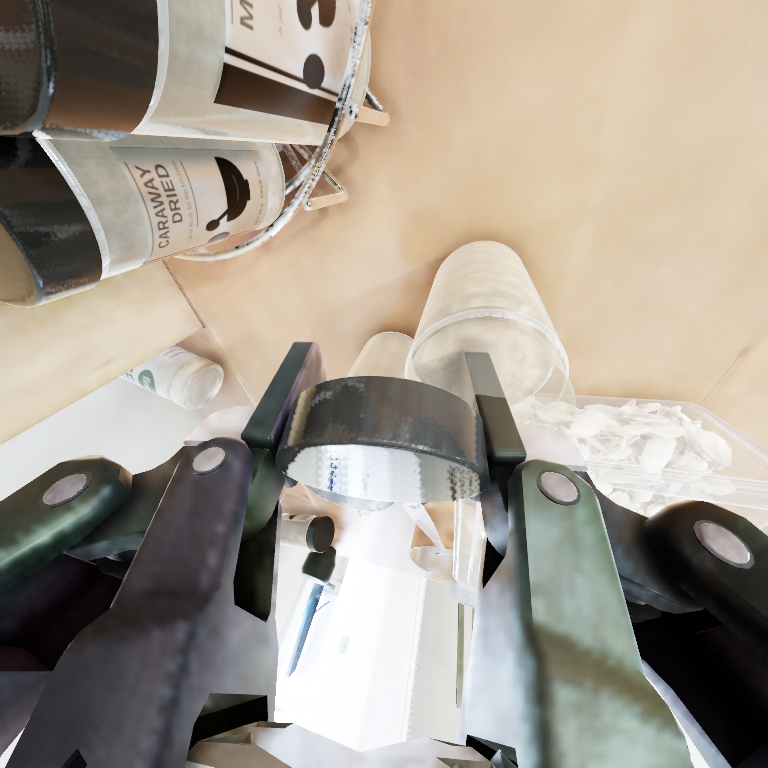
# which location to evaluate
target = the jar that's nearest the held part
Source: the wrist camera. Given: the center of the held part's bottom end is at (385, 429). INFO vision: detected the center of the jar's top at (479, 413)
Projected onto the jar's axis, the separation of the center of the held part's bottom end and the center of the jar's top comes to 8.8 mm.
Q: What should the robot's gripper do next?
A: Tilt the held part's back end 9.2° left and 15.9° to the near side, pivoting on its leading end. Shift the held part 21.4 mm right and 2.3 mm to the near side. Then push it straight on.
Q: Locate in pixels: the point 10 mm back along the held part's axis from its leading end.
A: (381, 470)
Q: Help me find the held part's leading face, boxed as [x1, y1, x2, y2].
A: [292, 374, 482, 459]
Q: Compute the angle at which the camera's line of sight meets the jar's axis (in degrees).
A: 44.7°
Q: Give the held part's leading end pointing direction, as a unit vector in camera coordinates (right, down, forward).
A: [0.10, -0.83, 0.56]
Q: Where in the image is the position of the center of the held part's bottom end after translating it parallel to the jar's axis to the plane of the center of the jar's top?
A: (394, 404)
